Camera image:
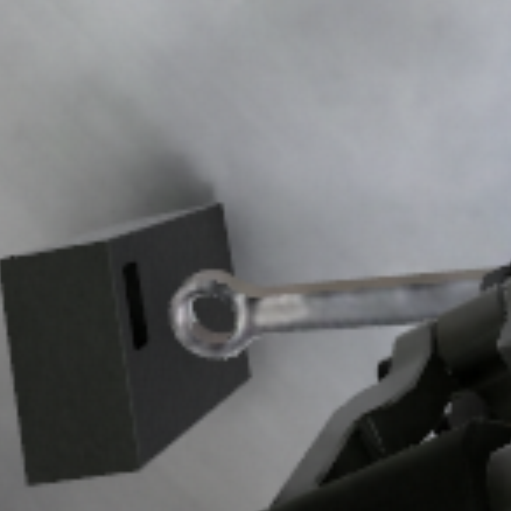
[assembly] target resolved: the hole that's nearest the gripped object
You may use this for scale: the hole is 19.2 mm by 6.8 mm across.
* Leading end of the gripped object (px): (174, 317)
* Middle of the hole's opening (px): (135, 304)
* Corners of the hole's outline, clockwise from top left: (121, 265), (136, 259), (149, 343), (134, 351)
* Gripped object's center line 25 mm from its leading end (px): (282, 309)
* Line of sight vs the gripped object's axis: 62.9 deg
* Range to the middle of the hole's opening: 24.2 cm
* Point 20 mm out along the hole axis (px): (215, 291)
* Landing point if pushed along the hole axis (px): (114, 327)
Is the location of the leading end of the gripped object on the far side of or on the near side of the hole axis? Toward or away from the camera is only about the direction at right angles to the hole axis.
Near side
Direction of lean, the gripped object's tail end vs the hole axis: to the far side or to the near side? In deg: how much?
0.0 deg
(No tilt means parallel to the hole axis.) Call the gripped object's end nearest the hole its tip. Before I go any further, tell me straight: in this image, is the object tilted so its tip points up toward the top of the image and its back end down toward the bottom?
Yes
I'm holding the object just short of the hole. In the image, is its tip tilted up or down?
Up
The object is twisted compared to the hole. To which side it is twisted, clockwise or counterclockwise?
Counterclockwise
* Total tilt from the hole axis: 4.6 deg
